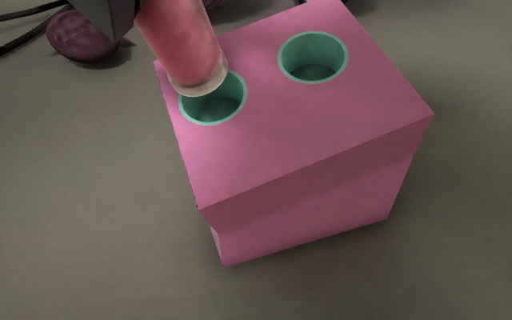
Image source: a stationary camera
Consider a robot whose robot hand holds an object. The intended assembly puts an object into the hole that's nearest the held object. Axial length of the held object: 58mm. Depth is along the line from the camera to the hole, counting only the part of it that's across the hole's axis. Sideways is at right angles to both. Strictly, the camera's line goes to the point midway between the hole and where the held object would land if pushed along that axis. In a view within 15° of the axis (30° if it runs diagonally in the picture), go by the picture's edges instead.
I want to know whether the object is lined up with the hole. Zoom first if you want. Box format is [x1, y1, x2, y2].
[150, 0, 320, 170]
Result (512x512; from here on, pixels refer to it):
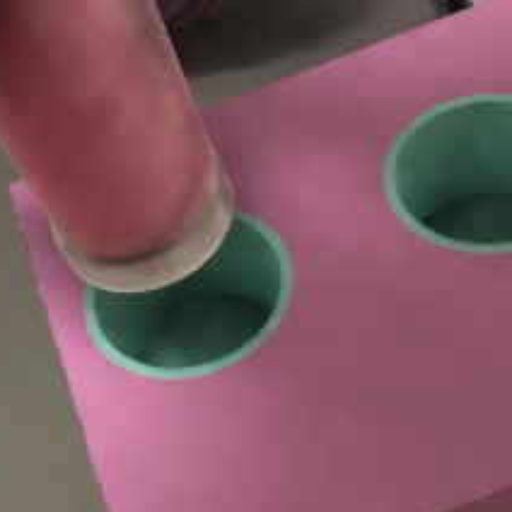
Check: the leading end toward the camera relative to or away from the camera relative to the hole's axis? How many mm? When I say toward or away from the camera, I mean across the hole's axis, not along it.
Away, 6.0 mm
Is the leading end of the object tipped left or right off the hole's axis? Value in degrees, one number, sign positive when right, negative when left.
4
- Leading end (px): (148, 221)
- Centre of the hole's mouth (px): (186, 287)
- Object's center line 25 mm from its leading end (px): (56, 42)
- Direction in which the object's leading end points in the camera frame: [0.21, 0.45, 0.87]
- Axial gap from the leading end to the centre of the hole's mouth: 6.0 mm
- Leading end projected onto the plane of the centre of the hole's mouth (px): (163, 255)
